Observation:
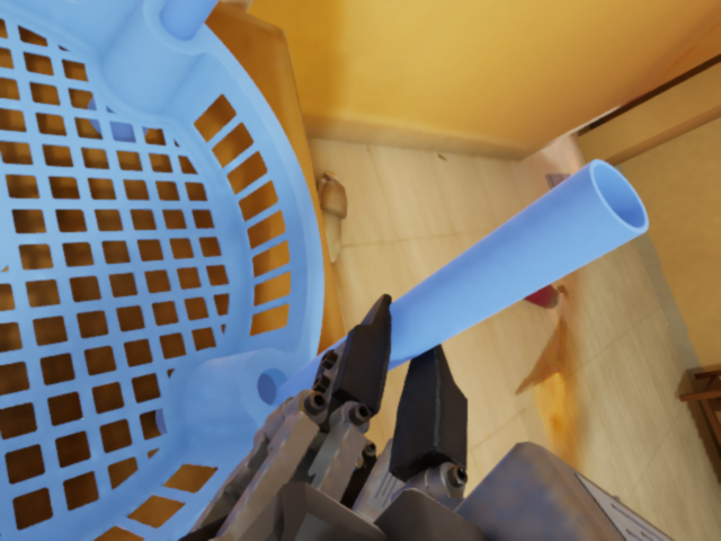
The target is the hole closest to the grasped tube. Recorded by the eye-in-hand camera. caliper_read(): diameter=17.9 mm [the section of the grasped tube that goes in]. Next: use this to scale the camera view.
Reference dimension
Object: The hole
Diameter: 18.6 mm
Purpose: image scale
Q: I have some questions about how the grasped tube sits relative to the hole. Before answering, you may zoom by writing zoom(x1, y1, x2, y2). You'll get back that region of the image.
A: zoom(220, 330, 340, 450)
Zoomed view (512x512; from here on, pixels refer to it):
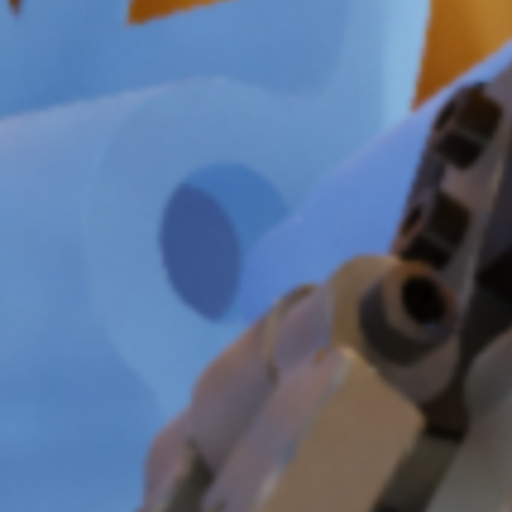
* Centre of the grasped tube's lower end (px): (305, 299)
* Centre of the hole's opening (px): (229, 242)
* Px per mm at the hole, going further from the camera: 7.2
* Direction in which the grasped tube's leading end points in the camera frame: [-0.53, 0.45, 0.72]
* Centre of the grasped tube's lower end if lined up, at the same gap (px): (243, 238)
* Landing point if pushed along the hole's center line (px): (291, 302)

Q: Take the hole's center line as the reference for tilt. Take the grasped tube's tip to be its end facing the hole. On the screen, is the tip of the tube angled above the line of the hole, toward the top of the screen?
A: No

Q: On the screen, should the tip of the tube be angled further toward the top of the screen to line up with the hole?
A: Yes

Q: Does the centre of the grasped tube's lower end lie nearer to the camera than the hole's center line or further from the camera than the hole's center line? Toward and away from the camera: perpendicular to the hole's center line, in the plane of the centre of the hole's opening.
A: Further

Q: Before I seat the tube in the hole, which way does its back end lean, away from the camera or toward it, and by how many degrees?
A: Toward the camera, by 7 degrees.

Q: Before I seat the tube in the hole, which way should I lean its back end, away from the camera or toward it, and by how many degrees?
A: Away from the camera, by 7 degrees.
